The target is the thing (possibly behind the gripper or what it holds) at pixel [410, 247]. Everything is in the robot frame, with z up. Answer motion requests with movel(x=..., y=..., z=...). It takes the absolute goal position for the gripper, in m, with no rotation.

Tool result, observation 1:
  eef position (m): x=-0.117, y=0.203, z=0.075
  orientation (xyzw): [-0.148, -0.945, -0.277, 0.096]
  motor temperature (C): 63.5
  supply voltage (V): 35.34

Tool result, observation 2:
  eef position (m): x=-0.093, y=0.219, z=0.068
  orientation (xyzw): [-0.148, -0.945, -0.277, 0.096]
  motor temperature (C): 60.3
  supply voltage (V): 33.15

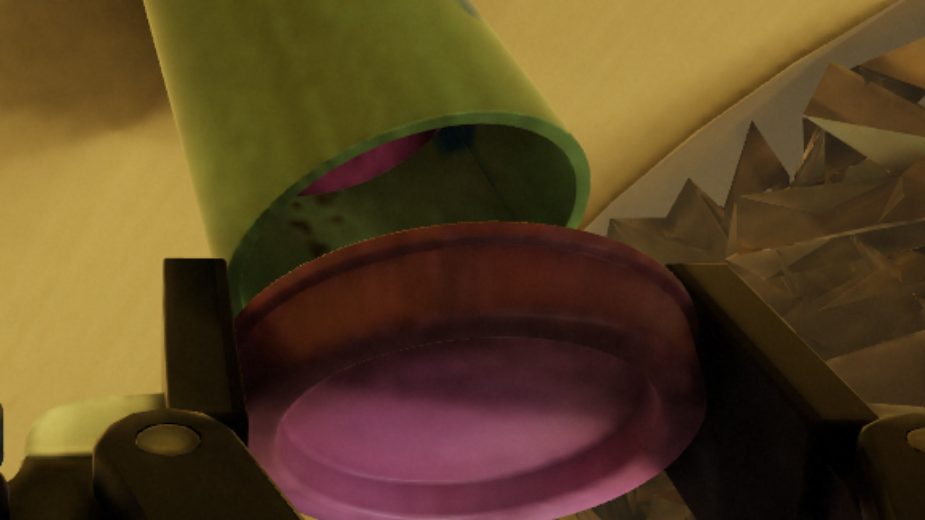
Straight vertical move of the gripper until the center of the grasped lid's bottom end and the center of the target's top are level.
movel(x=-0.093, y=0.219, z=0.050)
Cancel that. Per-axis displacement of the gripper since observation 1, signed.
x=0.024, y=0.016, z=-0.007
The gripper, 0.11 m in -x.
movel(x=-0.203, y=0.219, z=0.068)
